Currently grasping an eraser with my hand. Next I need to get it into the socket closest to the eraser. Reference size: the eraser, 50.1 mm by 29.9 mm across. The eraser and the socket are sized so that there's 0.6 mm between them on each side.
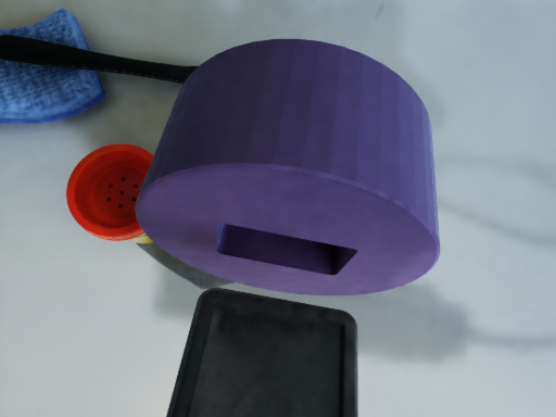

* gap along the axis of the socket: 24.7 mm
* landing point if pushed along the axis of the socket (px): (284,247)
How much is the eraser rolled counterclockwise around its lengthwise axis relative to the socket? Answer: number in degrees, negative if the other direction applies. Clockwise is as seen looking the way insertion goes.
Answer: 0
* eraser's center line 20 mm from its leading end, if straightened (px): (264,376)
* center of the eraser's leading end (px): (274,312)
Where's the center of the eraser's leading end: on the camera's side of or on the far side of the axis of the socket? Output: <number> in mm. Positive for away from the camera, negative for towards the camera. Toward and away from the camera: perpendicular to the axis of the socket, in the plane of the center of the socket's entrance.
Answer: -5.1
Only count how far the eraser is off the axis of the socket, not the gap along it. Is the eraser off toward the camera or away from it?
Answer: toward
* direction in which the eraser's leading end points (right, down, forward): [0.13, -0.80, 0.59]
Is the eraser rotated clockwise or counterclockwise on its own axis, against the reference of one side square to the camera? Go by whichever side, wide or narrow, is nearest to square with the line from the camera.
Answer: clockwise
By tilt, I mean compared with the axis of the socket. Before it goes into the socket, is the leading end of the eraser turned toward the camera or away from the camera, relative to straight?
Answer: away
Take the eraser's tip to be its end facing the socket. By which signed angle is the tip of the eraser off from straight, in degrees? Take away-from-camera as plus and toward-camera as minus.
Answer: +7°
